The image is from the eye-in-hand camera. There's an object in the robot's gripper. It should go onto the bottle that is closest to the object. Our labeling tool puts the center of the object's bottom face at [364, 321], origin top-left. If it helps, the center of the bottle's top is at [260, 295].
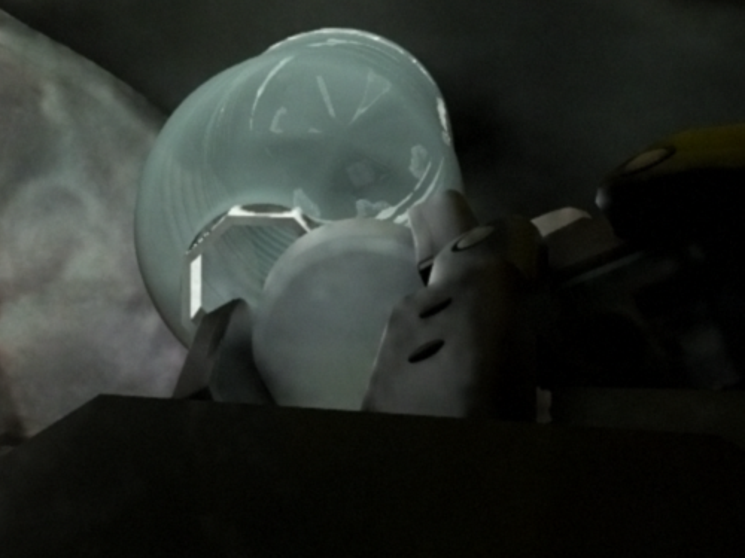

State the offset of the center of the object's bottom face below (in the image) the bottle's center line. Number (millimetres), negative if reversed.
2.1
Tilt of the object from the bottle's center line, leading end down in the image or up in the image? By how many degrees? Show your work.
Leading end at [364, 321]
10 mm back along its center line: [364, 344]
If it were straight, that would be at [362, 341]
The difference has a component of 3.3 px down in the image
At about 7.53 px/mm, that's 3.3 / 7.53 = 0.4 mm
Its rear end leans asin(0.4 / 10) = 2° that way, so its leading end points up in the image
Answer: 2 deg up
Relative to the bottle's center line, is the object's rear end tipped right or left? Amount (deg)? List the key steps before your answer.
Leading end at [364, 321]
10 mm back along its center line: [364, 344]
If it were straight, that would be at [362, 341]
The difference has a component of 2.3 px right
At about 7.69 px/mm, that's 2.3 / 7.69 = 0.3 mm
Its rear end leans asin(0.3 / 10) = 2° that way, so its leading end points left
Answer: 2 deg right
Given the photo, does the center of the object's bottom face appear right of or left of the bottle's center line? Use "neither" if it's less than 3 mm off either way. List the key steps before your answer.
Leading end at [364, 321], bottle at [260, 295]
Gap along the axis ≈ 4.0 mm
Pushed straight on, it lands at [365, 313]
Its miss has a component of 105.4 px right
Scale that way ≈ 7.01 px/mm
Offset = 105.4 / 7.01 = 15.0 mm
Answer: Right
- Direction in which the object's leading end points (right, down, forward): [0.12, -0.09, 0.99]
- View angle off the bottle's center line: 15 deg
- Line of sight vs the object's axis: 17 deg
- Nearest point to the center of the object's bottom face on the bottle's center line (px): [257, 302]
